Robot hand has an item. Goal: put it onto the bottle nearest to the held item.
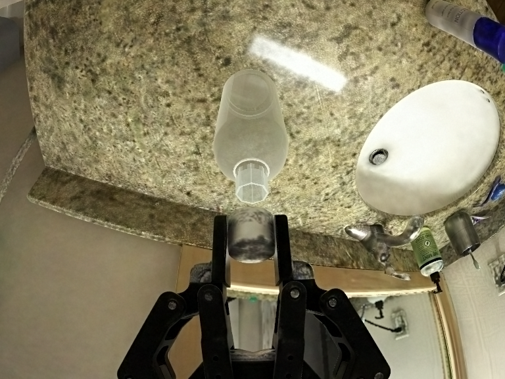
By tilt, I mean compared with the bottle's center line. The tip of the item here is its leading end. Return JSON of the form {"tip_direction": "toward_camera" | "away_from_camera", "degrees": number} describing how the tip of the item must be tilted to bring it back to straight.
{"tip_direction": "toward_camera", "degrees": 4}
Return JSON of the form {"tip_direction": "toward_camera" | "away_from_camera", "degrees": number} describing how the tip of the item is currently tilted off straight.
{"tip_direction": "away_from_camera", "degrees": 4}
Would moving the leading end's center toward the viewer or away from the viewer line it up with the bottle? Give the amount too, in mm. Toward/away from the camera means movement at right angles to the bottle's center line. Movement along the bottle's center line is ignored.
3.5 mm away
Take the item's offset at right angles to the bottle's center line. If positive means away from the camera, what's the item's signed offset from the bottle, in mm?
-3.5 mm
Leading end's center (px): [251, 221]
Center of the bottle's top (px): [251, 193]
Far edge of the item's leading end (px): [251, 235]
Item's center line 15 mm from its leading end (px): [251, 242]
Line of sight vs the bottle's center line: 49 degrees
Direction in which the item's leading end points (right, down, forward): [-0.02, -0.70, 0.72]
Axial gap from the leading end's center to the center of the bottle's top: 25.5 mm
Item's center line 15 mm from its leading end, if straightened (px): [251, 243]
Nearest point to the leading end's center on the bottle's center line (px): [252, 224]
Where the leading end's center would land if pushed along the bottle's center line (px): [250, 190]
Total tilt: 4 degrees
